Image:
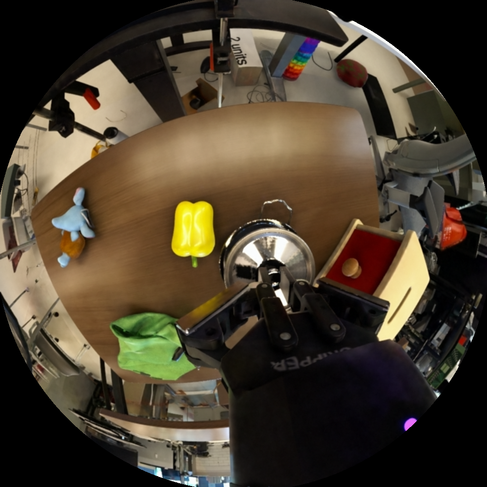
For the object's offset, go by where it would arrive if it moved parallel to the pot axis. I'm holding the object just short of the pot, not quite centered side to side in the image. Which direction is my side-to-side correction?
Leftward.
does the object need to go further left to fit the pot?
yes
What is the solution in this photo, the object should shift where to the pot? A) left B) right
A
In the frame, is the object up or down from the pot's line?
It's down from the line in the frame.
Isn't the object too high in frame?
No
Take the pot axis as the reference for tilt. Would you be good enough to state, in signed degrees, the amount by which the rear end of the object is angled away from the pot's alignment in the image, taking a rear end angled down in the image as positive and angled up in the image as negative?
-11.0°
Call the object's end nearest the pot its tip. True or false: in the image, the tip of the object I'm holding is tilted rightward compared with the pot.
True
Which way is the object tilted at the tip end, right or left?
Right
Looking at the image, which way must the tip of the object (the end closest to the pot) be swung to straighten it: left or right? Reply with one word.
left
